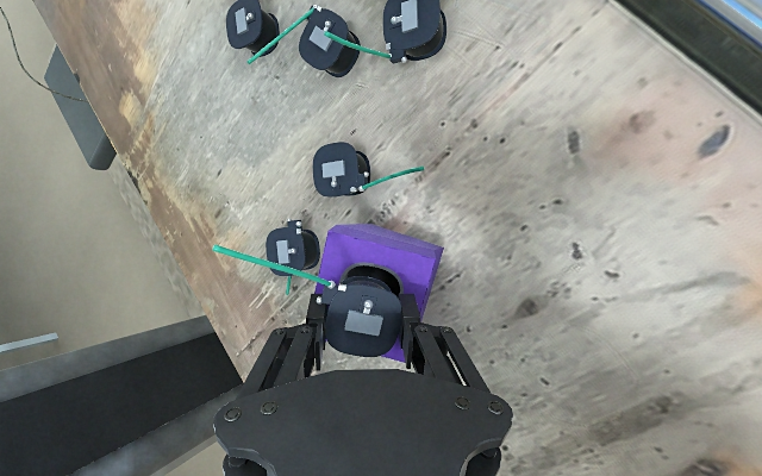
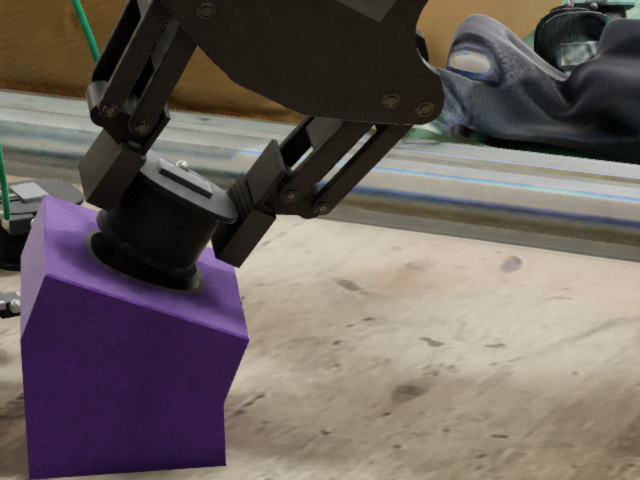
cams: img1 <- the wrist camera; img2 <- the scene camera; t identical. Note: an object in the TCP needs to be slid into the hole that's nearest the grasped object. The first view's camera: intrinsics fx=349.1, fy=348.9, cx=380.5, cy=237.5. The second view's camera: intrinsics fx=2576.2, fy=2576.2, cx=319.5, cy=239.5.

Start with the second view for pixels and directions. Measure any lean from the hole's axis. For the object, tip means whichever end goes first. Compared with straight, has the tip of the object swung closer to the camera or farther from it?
closer
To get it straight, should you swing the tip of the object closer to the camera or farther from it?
farther
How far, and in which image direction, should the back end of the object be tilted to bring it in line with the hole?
8.7° to the left
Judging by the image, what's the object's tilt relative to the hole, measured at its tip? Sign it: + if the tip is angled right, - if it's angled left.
-8.7°
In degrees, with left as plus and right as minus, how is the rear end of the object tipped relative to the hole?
-8.7°
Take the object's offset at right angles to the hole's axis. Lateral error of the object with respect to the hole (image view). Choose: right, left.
Left
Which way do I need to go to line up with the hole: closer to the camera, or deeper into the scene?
Deeper into the scene.
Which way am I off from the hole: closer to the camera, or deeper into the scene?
Closer to the camera.
